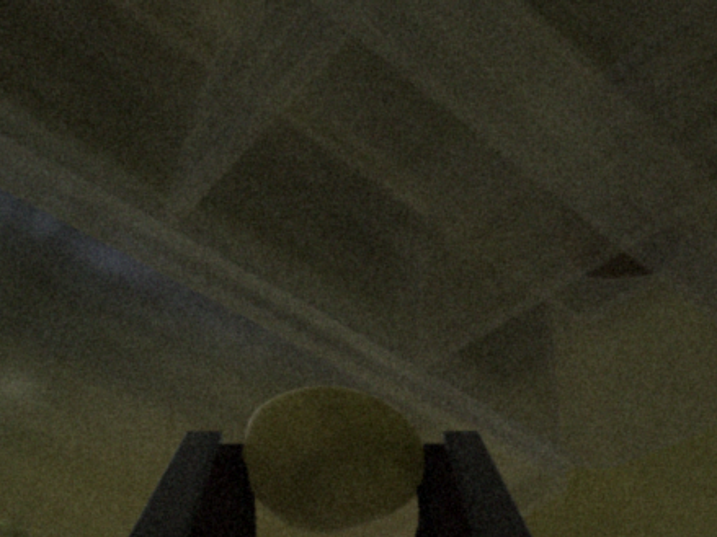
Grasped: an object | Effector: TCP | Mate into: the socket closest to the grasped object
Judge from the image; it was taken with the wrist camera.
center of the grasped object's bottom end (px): (331, 439)
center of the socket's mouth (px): (392, 238)
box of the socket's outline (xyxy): [171, 33, 619, 368]
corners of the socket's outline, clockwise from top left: (351, 33), (619, 246), (418, 368), (171, 230)
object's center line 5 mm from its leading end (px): (328, 478)
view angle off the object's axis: 44°
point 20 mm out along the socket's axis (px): (382, 407)
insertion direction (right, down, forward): [0.06, -0.83, 0.56]
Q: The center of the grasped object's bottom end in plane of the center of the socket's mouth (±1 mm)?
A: no
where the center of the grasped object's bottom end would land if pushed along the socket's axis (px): (346, 289)
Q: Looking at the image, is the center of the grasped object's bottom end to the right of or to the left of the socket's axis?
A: left
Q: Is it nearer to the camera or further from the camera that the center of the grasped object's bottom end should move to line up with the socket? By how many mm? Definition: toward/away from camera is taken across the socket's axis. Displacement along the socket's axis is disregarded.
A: nearer, 8.3 mm
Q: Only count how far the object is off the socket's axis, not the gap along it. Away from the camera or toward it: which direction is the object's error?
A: Away from the camera.
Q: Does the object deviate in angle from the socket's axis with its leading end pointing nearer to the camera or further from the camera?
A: further
